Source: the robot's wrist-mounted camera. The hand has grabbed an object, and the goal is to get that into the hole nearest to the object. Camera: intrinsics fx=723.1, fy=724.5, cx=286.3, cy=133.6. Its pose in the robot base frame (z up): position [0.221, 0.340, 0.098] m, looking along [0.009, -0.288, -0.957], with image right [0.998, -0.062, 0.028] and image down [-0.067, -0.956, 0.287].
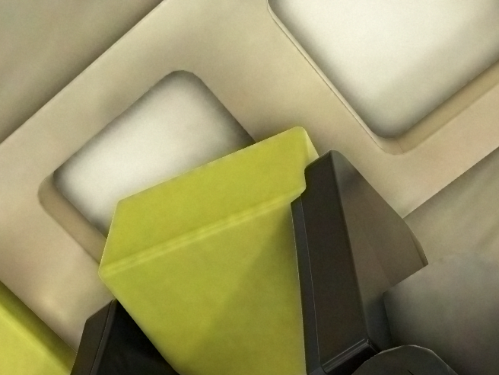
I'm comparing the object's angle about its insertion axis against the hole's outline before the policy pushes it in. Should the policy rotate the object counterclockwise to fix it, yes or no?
Yes.
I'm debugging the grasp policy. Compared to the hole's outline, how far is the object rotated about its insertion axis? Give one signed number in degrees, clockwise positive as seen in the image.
14°
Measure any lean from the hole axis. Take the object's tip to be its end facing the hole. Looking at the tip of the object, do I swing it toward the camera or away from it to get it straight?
Away
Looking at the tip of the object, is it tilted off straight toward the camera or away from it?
Toward
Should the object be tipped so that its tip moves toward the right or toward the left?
Its tip should move toward the right.
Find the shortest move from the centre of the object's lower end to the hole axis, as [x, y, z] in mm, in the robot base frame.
[-13.0, 1.0, 0.0]
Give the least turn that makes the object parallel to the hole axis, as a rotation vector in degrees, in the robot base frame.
[-14, 0, 0]
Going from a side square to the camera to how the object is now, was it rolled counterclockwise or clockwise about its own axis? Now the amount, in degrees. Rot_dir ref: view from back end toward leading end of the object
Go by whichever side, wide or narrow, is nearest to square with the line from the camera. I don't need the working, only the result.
26 deg counterclockwise
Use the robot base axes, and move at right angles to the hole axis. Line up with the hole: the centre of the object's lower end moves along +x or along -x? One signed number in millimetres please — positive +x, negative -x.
-13.0
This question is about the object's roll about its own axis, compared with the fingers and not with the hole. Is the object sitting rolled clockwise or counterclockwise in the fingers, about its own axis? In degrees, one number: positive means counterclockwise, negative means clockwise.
-15
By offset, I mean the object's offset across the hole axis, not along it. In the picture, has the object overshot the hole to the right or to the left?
It has overshot to the right.
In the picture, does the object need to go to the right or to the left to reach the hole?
It needs to go to the left.
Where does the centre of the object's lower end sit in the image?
(251, 235)
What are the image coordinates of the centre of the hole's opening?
(176, 205)
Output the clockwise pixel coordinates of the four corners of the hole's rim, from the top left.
(26, 193), (183, 59), (323, 218), (170, 336)
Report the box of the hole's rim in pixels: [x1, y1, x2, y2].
[26, 59, 323, 336]
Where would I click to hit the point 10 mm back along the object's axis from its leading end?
(251, 279)
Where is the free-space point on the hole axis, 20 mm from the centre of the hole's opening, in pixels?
(160, 259)
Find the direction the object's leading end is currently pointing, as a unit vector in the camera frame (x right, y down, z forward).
[-0.04, -0.51, 0.86]
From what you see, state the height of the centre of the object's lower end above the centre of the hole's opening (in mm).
12.0
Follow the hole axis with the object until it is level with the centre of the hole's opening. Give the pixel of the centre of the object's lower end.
(253, 206)
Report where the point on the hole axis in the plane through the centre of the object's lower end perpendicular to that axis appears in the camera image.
(167, 235)
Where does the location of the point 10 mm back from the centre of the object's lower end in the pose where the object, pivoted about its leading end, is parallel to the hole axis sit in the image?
(250, 265)
